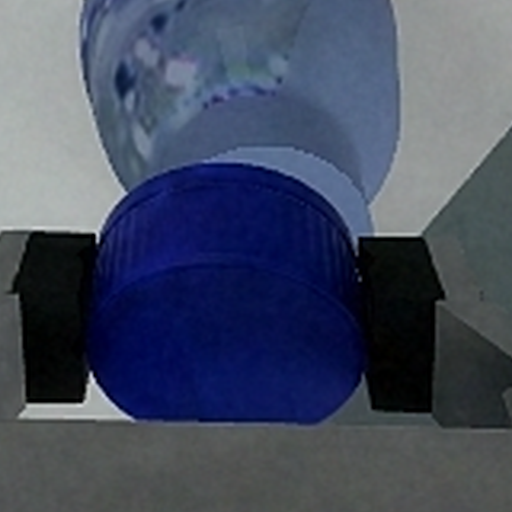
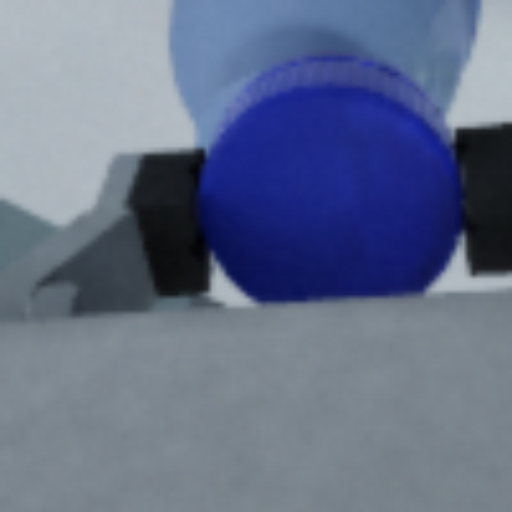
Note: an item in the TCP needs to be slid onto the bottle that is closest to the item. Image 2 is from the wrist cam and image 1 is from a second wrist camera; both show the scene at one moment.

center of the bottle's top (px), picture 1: x=267, y=238
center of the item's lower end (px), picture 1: x=225, y=259
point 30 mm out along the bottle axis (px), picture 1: x=289, y=385
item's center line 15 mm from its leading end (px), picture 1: x=226, y=343
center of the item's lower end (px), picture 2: x=332, y=167
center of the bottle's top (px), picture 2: x=294, y=158
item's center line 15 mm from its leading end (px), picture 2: x=329, y=204
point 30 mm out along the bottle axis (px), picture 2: x=273, y=268
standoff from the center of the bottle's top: 4.3 mm
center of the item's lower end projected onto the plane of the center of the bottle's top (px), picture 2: x=334, y=154
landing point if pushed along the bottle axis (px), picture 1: x=224, y=241
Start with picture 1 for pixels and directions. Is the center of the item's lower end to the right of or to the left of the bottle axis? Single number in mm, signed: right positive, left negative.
-7.0
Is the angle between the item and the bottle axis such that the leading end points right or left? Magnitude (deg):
right, 3 degrees
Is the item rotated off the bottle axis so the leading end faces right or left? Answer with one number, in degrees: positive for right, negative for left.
3
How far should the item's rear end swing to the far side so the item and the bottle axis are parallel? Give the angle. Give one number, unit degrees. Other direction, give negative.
-10
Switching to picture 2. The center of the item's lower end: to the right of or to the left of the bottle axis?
right
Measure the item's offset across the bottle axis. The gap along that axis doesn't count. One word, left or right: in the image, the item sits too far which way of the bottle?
right
